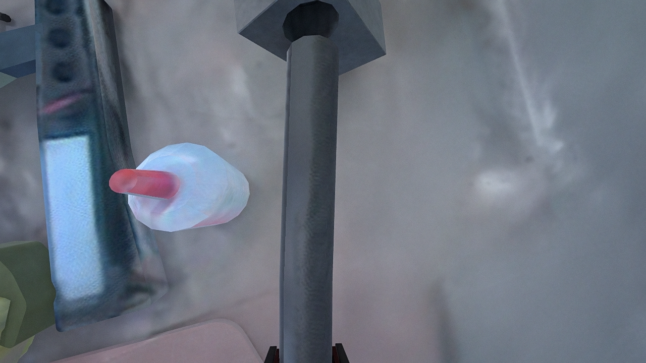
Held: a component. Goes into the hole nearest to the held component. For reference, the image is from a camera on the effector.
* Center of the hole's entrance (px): [310, 26]
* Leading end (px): [313, 54]
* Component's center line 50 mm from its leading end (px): [311, 125]
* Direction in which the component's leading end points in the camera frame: [0.02, -1.00, 0.07]
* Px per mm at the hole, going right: 1.5
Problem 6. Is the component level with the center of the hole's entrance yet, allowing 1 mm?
No
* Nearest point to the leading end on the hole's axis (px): [313, 50]
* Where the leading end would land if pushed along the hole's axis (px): [310, 30]
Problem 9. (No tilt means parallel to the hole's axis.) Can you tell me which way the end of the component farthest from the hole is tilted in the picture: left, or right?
Left
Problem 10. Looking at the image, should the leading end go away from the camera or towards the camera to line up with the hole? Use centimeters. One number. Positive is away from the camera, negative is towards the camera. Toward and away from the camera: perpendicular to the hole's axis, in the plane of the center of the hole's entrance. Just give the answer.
-0.4
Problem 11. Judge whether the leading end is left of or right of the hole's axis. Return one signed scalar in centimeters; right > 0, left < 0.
0.0
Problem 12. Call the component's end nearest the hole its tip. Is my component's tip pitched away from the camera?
Yes.
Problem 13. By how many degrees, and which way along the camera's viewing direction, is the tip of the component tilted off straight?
3.8° away from the camera
